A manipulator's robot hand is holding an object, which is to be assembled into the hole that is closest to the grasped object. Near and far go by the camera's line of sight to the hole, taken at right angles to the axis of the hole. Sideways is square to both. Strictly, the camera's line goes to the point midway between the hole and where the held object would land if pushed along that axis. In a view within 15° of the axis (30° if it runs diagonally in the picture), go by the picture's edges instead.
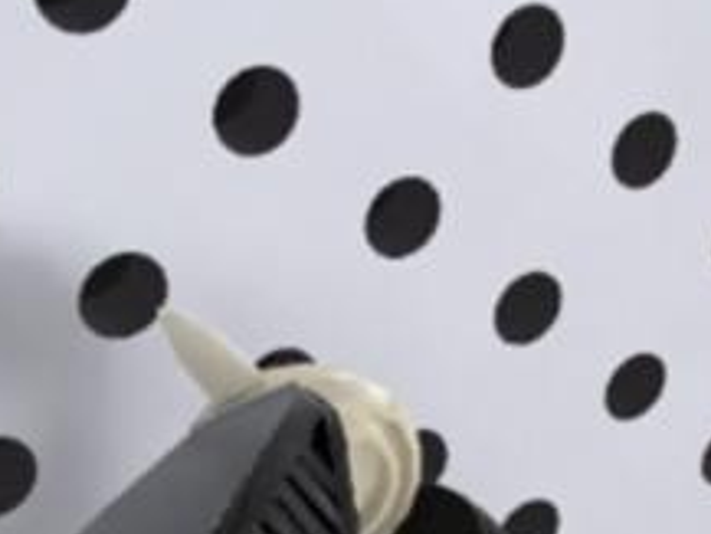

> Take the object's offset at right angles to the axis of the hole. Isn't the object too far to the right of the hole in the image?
Yes
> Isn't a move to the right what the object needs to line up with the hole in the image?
No
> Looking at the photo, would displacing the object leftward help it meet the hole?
Yes
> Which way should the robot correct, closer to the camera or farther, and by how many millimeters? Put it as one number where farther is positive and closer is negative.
+2.2 mm
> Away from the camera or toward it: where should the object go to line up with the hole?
Away from it
